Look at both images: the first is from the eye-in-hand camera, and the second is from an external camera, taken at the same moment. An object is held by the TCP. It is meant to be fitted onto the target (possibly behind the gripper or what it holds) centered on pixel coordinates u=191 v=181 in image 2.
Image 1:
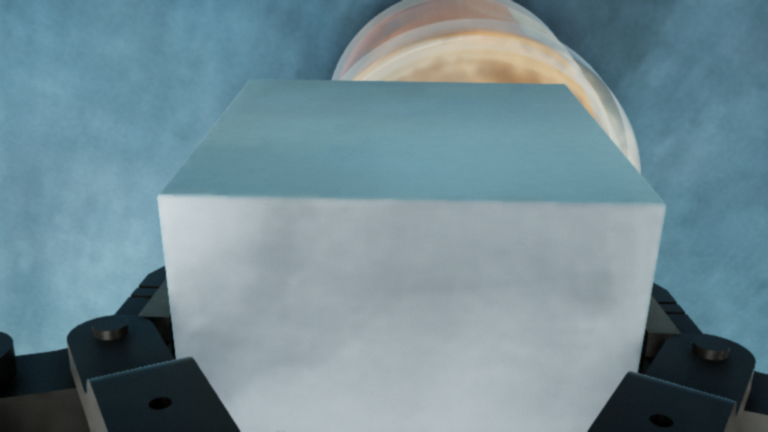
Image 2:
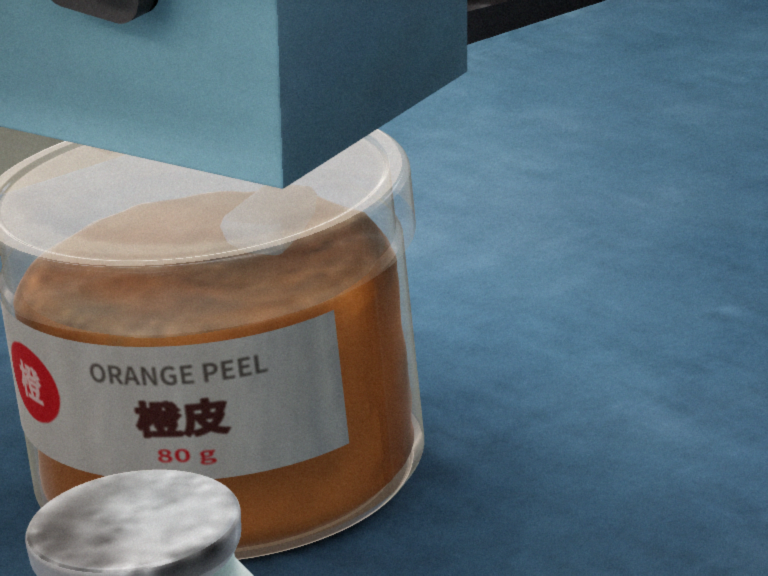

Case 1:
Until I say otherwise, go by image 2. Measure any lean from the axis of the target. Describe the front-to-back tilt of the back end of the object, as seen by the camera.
Leaning toward the camera
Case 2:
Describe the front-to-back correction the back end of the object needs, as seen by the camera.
Leaning away from the camera
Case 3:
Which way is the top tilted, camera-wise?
Toward the camera.
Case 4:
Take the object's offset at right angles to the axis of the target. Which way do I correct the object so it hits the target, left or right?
left
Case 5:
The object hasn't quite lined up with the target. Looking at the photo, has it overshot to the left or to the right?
It has overshot to the right.
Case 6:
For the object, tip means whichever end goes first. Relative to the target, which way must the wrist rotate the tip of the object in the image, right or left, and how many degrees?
Right, 5 degrees
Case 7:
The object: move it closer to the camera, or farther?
Closer
